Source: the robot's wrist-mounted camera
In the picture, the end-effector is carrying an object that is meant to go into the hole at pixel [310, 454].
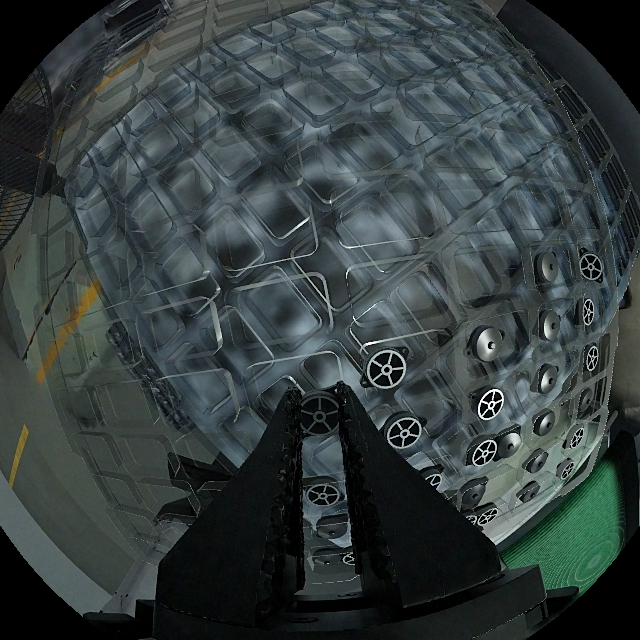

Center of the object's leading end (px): (319, 410)
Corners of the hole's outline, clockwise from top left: (259, 435), (351, 422), (359, 468), (273, 479)
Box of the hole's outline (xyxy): [259, 422, 359, 479]
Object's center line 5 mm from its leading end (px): (319, 415)
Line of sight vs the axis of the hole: 34°
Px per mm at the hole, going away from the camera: 1.7
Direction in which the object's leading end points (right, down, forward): [0.00, -0.02, 1.00]
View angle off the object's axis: 21°
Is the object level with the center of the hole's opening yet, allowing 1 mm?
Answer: No
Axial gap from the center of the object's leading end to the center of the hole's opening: 4.4 mm
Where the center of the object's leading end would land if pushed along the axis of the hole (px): (319, 406)
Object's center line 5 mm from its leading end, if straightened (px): (319, 415)
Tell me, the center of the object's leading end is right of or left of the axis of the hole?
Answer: Right
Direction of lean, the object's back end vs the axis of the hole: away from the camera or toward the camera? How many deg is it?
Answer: Toward, 4°
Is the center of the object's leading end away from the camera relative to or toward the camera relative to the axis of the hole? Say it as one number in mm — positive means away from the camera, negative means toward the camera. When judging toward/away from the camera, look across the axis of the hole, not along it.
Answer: -25.2
